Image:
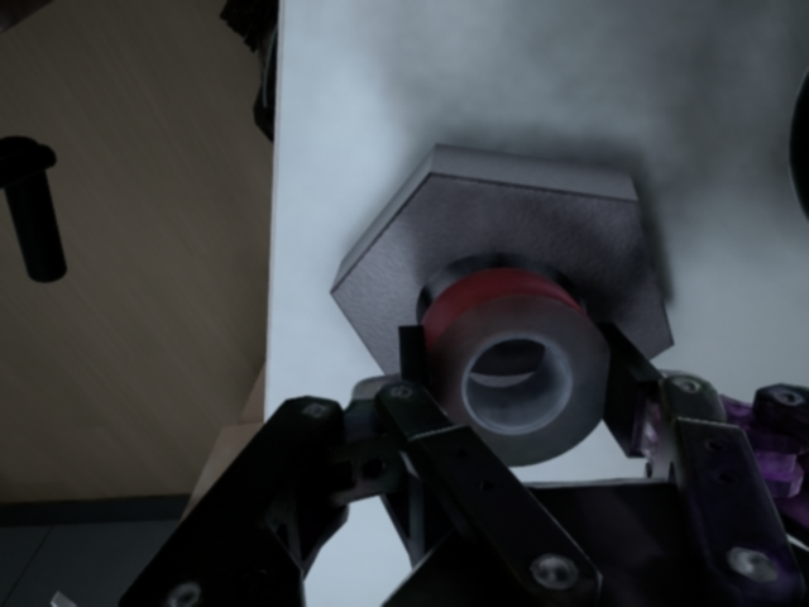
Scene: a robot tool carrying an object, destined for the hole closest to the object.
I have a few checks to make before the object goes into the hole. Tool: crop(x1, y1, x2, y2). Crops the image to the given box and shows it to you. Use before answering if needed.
crop(370, 210, 670, 510)
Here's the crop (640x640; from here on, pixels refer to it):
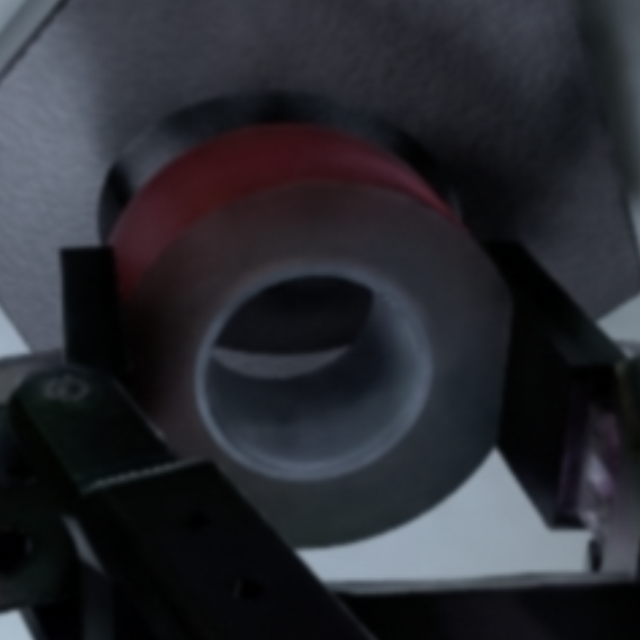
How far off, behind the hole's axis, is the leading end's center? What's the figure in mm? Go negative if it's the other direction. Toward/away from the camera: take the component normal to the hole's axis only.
-0.6
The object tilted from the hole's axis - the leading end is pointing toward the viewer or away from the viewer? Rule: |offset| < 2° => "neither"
Away
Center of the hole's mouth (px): (275, 234)
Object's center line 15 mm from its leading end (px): (300, 340)
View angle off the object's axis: 26.3°
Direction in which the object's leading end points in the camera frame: [-0.02, -0.34, 0.94]
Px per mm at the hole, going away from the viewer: 4.9
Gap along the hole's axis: 13.4 mm
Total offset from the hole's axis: 1.1 mm
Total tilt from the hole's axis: 22.5°
